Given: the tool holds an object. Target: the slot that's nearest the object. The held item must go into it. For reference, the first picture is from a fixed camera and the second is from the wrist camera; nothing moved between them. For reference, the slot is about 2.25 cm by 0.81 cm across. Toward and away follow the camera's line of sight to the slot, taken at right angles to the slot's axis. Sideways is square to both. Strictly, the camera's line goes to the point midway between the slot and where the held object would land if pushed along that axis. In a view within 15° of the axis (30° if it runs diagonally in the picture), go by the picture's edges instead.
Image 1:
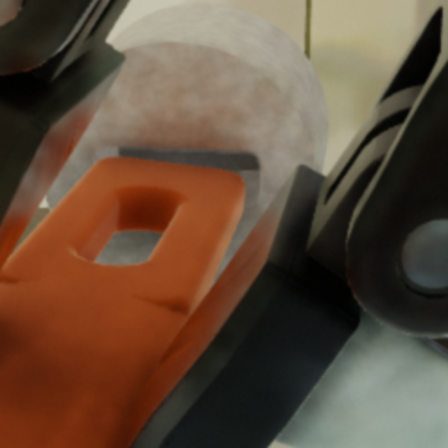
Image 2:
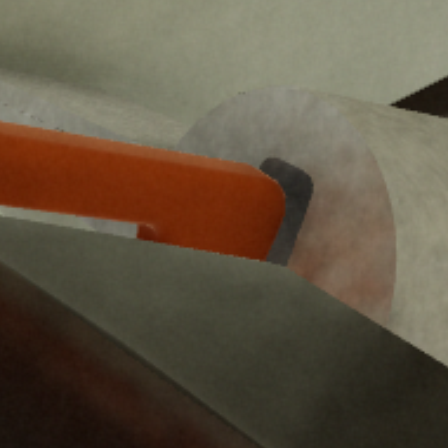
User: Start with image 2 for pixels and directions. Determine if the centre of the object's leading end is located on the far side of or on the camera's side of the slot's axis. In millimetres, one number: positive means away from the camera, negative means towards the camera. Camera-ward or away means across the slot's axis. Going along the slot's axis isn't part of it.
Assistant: 0.1
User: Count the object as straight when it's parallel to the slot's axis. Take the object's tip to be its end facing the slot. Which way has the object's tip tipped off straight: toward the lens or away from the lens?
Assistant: Away from the lens, by 3°.
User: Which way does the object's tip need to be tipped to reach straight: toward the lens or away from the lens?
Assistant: Toward the lens, by 3°.
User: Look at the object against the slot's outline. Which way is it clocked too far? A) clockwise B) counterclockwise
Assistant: A
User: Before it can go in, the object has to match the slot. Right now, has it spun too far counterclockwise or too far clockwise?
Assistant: clockwise
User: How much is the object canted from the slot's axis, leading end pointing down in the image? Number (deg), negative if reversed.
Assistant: -1
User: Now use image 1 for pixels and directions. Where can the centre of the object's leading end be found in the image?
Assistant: [172, 181]
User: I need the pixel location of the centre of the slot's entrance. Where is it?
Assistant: [175, 177]
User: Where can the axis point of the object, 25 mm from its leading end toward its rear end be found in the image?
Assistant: [134, 240]
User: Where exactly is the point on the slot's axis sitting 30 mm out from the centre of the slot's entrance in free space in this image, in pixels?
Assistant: [130, 262]
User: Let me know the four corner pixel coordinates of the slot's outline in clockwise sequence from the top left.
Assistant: [92, 145], [260, 150], [259, 208], [94, 201]
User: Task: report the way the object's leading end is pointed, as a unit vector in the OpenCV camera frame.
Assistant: [0.27, -0.31, 0.91]
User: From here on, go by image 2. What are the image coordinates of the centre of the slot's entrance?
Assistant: [254, 269]
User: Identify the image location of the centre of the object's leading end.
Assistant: [245, 265]
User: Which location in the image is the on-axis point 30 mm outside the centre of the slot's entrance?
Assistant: [19, 240]
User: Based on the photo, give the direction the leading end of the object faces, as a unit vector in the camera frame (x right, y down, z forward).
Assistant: [0.75, 0.07, 0.65]
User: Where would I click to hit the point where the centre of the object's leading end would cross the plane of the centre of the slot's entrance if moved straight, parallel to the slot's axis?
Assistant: [253, 266]
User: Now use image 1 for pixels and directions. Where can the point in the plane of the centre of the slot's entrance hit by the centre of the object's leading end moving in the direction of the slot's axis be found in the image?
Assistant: [173, 178]
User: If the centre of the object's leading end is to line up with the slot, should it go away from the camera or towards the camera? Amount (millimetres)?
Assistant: Towards, 0.3 mm
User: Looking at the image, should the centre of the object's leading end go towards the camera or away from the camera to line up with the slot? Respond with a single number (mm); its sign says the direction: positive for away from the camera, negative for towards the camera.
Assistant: -0.3
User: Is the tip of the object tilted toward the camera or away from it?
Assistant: away
